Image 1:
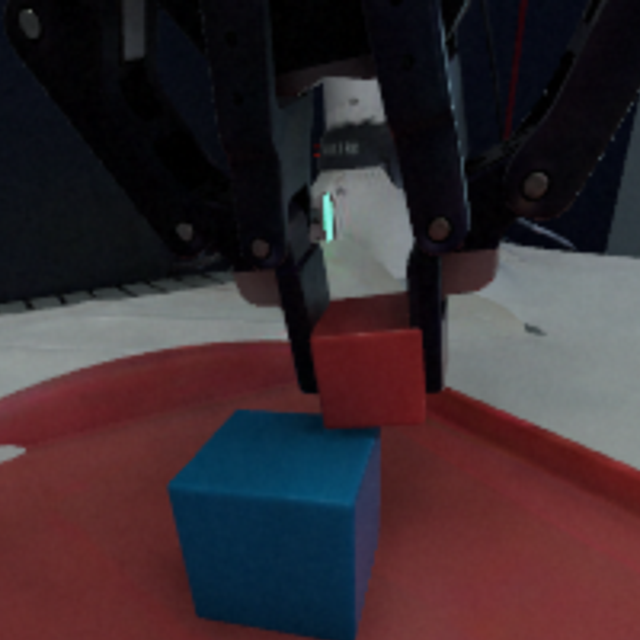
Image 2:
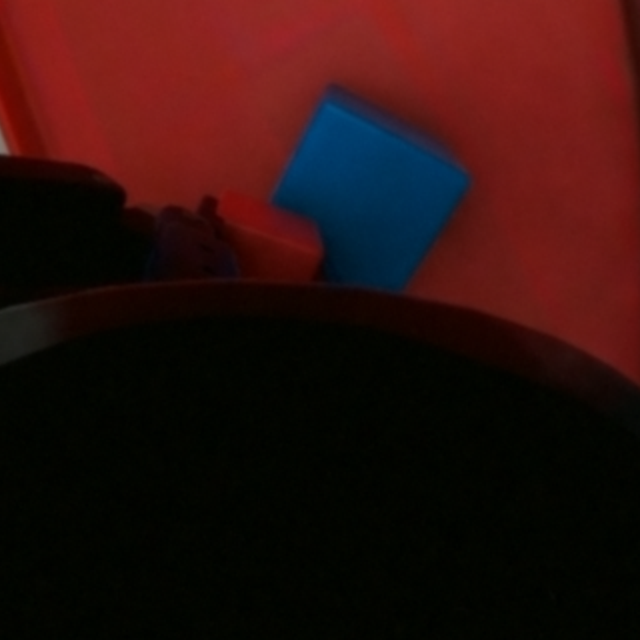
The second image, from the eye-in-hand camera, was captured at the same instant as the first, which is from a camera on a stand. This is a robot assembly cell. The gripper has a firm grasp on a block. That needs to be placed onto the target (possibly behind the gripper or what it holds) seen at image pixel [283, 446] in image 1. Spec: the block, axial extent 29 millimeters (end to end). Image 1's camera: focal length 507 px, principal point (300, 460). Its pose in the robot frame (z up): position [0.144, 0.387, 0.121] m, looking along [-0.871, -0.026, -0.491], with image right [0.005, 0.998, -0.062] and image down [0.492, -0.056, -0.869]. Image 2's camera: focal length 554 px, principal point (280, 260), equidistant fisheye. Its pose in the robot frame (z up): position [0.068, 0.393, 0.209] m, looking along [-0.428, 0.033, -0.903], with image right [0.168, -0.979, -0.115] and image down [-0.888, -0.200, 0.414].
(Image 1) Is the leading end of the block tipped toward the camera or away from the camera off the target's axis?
Away
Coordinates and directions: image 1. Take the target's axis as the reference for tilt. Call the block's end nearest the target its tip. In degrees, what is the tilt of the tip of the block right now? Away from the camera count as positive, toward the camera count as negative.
+7°
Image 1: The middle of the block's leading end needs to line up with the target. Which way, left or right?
Left
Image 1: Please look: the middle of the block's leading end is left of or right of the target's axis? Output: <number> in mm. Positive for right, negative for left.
+28.1
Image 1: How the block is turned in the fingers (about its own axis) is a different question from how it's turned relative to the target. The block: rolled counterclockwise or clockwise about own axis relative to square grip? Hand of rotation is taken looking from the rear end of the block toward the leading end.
Counterclockwise
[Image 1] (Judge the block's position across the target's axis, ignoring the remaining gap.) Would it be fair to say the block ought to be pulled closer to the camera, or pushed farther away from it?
pulled
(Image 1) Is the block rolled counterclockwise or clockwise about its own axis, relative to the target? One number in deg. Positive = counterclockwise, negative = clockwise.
+5
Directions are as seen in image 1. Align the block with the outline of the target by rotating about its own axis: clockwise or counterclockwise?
Clockwise
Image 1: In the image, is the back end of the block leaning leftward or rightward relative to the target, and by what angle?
Leftward, 6°
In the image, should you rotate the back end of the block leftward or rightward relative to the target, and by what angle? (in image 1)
Rightward, 6°
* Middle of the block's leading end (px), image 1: (376, 403)
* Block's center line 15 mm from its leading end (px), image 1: (371, 359)
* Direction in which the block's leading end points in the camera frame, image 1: [0.17, 0.80, 0.58]
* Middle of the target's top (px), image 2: (360, 212)
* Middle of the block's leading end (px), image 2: (254, 247)
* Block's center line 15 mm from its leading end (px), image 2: (253, 264)
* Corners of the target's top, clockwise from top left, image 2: (324, 99), (474, 180), (390, 311), (251, 243)
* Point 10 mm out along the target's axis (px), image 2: (361, 224)
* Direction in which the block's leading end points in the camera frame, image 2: [-0.01, -0.33, 0.94]
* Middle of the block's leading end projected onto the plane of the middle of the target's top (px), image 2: (257, 241)
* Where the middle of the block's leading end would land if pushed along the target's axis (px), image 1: (375, 417)
